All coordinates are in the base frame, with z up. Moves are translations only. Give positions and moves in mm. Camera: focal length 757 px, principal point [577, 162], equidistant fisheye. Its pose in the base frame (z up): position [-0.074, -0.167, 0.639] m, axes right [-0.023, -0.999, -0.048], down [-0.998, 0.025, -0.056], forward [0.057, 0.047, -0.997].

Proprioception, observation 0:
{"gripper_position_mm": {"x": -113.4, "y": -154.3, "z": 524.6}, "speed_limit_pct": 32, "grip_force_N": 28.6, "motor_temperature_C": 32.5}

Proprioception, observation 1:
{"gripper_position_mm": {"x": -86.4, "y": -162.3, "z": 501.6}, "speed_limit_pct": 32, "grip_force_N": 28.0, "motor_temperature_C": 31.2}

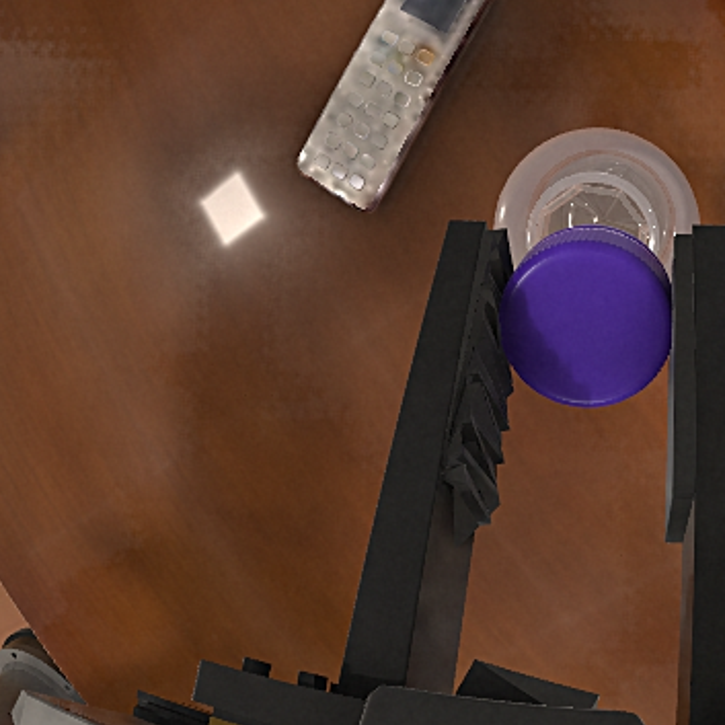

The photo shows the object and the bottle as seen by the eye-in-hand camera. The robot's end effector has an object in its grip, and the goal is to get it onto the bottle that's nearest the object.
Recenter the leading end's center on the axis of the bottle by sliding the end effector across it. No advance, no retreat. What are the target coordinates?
{"x": -76.1, "y": -161.6, "z": 501.6}
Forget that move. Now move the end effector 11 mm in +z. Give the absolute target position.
{"x": -86.4, "y": -162.3, "z": 512.6}
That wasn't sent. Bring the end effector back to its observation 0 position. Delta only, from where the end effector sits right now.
{"x": -27.0, "y": 8.0, "z": 23.0}
